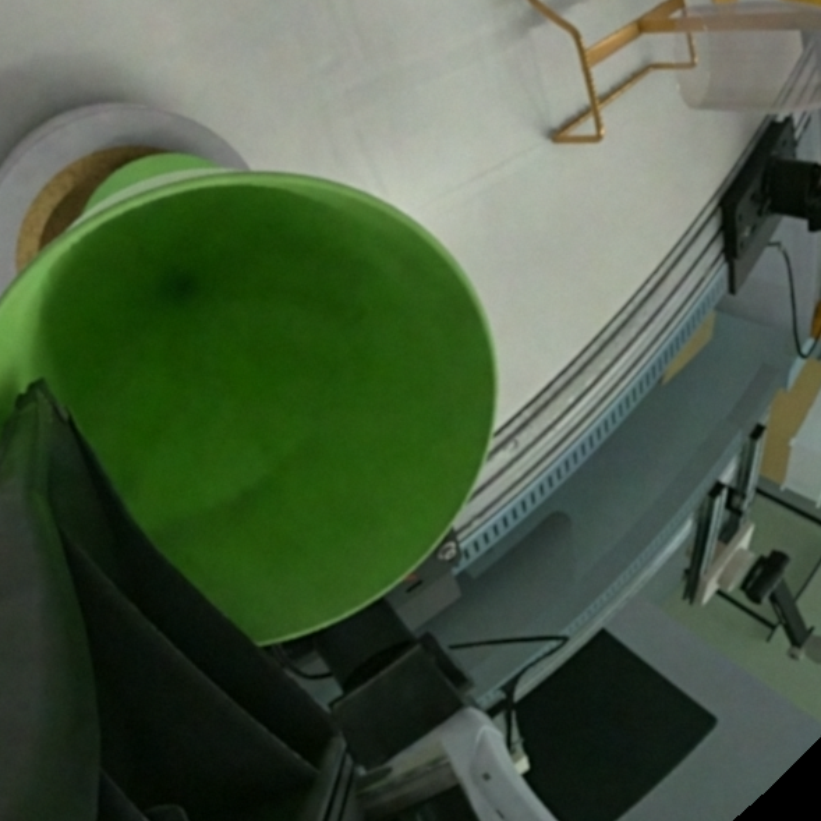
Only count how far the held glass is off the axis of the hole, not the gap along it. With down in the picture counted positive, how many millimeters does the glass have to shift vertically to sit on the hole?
9.2 mm
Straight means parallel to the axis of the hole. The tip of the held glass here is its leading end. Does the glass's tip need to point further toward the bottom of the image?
No
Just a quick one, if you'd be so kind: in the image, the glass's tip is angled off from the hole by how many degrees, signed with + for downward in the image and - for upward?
+5°
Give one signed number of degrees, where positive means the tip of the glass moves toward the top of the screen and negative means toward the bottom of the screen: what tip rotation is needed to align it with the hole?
5
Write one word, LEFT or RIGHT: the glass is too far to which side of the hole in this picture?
RIGHT
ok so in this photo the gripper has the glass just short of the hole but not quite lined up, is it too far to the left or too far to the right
too far to the right
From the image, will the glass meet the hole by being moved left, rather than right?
Yes
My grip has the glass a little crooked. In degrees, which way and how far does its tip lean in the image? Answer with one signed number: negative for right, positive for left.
-11°
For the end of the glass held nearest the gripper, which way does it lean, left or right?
left
